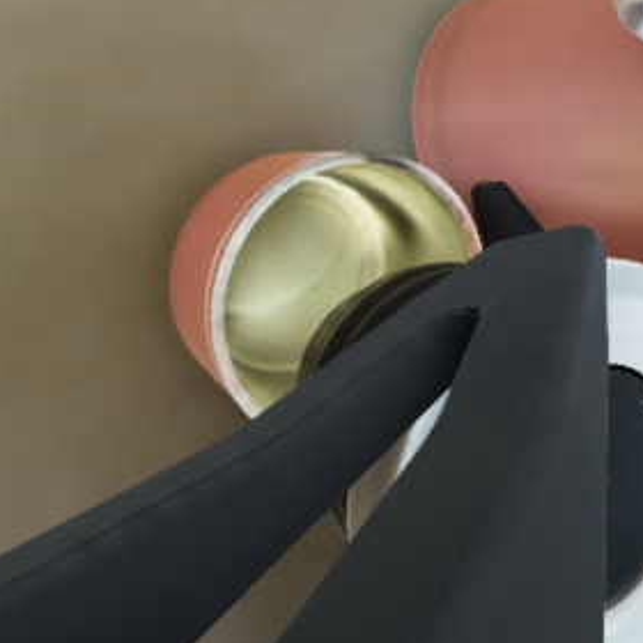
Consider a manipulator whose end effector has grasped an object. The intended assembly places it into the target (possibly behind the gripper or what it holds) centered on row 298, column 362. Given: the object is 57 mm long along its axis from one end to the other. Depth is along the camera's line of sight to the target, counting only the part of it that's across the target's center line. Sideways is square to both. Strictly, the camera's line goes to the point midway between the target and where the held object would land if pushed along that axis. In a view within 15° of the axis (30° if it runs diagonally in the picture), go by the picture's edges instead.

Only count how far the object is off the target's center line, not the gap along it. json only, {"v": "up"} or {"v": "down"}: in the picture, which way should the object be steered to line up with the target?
{"v": "up"}
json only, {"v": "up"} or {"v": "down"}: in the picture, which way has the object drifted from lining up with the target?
{"v": "down"}
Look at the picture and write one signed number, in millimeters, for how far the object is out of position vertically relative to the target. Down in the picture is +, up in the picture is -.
+11.0 mm
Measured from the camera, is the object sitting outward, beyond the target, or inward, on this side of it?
Inward
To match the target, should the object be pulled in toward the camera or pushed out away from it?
Pushed out
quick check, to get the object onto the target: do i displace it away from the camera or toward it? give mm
away from the camera, 9.3 mm
